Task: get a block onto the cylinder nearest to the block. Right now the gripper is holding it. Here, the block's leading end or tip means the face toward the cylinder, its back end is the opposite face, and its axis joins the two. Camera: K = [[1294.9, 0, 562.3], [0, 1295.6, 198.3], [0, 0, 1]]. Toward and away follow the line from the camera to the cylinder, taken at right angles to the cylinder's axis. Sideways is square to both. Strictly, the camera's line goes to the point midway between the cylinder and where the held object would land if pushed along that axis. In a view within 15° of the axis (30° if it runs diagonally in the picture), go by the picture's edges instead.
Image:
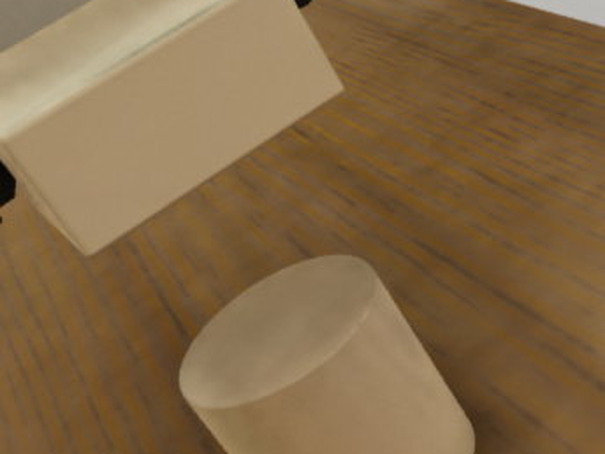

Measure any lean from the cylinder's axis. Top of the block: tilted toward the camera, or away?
Away
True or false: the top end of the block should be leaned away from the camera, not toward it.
False
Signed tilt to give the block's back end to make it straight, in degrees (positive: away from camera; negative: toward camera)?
-5°
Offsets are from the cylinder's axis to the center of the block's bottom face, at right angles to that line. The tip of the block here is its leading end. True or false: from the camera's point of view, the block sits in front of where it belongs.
True
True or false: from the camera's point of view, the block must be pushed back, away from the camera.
True
